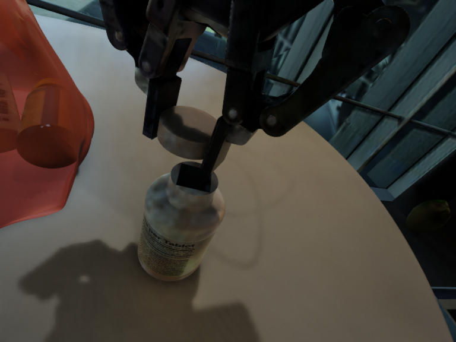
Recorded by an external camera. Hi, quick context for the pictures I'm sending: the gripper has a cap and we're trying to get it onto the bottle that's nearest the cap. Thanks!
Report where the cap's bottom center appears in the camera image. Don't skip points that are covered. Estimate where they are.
[188, 139]
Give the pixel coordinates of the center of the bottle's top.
[195, 177]
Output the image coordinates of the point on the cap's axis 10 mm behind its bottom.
[192, 126]
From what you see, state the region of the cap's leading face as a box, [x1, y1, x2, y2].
[157, 121, 217, 159]
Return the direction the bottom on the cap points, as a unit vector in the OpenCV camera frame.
[-0.33, 0.70, 0.63]
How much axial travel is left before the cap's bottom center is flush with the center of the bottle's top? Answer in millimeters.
15 mm
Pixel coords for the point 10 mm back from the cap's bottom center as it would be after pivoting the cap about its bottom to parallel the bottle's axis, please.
[192, 126]
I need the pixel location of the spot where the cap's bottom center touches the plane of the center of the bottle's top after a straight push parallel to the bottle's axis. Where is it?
[183, 157]
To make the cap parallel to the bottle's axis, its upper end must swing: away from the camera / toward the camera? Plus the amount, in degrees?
away, 2 deg
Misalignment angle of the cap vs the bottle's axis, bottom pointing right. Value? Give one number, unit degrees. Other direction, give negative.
0
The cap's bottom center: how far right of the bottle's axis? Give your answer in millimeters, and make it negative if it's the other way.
-11
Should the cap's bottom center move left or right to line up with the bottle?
right
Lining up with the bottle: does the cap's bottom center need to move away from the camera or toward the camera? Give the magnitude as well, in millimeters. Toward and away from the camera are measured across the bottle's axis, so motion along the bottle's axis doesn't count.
toward, 17 mm
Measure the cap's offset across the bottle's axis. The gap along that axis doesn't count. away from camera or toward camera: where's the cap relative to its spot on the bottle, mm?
away from camera, 17 mm
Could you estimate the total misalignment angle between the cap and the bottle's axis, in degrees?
2 deg
